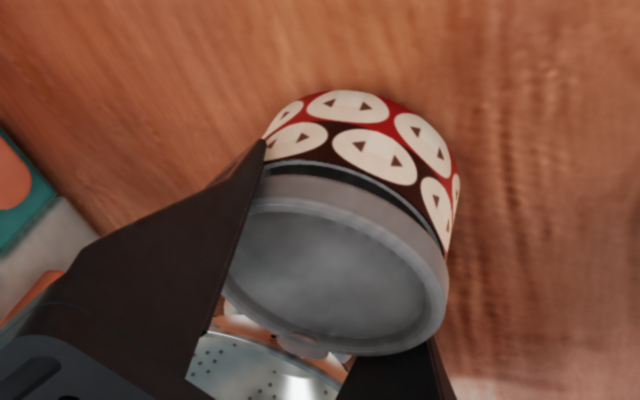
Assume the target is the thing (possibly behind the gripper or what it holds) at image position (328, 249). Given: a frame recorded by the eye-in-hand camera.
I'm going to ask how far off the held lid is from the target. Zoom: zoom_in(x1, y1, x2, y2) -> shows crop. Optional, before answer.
zoom_in(160, 0, 540, 380)
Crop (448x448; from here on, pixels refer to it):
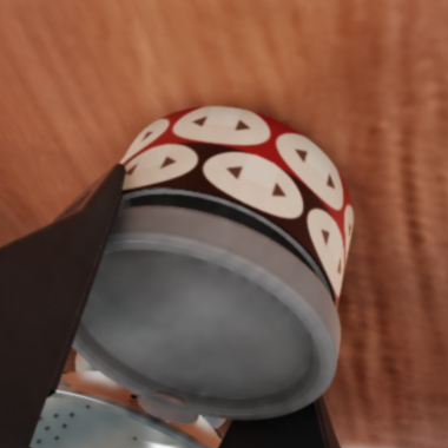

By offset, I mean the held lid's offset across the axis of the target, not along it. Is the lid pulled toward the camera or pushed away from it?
pushed

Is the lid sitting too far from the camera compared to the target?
Yes

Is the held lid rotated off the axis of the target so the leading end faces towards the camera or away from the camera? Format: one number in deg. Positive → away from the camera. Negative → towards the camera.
-2

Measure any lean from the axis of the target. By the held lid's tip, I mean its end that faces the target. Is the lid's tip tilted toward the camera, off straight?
Yes.

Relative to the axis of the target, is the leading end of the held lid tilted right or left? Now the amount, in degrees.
2° left
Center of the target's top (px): (198, 293)
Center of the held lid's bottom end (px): (194, 309)
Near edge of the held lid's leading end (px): (231, 218)
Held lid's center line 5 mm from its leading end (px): (188, 327)
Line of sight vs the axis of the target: 52°
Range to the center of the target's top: 14.5 cm
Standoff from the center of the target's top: 2.5 mm
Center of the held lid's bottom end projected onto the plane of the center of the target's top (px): (198, 302)
